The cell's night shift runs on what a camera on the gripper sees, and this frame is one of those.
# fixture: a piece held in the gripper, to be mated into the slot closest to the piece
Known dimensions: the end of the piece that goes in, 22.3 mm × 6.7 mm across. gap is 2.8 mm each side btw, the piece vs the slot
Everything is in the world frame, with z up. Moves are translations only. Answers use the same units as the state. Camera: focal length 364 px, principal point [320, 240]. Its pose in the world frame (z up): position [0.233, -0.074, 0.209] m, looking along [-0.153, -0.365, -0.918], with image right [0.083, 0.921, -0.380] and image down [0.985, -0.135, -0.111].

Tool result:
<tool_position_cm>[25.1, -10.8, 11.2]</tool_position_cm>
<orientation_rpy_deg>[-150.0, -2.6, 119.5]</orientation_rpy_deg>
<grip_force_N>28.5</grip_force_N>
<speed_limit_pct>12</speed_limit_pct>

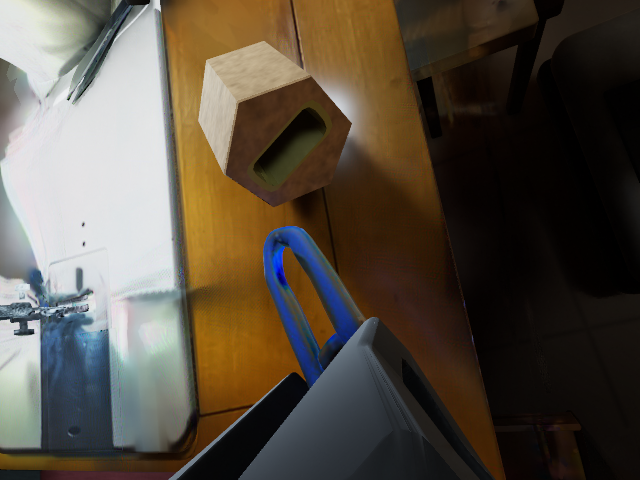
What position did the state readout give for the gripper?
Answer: [25.1, -10.8, 11.2]
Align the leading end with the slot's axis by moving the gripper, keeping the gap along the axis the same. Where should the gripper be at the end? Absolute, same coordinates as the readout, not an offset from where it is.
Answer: [23.3, -9.2, 12.2]
